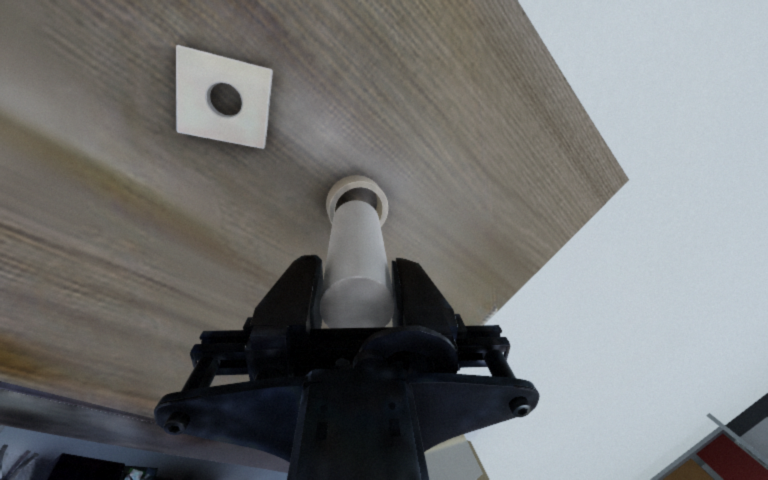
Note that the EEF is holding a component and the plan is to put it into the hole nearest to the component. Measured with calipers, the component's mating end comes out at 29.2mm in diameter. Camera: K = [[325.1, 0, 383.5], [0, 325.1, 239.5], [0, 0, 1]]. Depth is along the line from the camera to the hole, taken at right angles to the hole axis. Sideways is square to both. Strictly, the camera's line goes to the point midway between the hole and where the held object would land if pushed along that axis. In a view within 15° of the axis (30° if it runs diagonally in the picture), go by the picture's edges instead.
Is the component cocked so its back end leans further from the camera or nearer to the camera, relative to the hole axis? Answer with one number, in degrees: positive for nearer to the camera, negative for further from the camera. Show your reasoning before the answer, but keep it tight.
Leading end at [356, 222]
50 mm back along its center line: [356, 260]
If it were straight, that would be at [374, 260]
The difference has a component of 7.8 px nearer to the camera
At about 1.71 px/mm, that's 7.8 / 1.71 = 4.6 mm
Its back end leans asin(4.6 / 50) = 5° that way, so its leading end points further from the camera
=> 5

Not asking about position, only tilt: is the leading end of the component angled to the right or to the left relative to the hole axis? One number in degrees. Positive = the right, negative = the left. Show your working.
Leading end at [356, 222]
50 mm back along its center line: [356, 260]
If it were straight, that would be at [374, 260]
The difference has a component of 15.4 px to the left
At about 2.01 px/mm, that's 15.4 / 2.01 = 7.7 mm
Its back end leans asin(7.7 / 50) = 9° that way, so its leading end points to the right
=> 9

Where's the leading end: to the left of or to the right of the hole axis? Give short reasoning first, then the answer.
Leading end at [356, 222], hole at [359, 211]
Gap along the axis ≈ 13.5 mm
Pushed straight in, it lands at [352, 214]
Its miss has a component of 7.6 px to the left
Scale that way ≈ 1.49 px/mm
Offset = 7.6 / 1.49 = 5.1 mm
=> left
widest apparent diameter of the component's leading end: 46 px
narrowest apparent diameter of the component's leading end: 43 px
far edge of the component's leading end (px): [365, 241]
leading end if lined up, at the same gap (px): [363, 218]
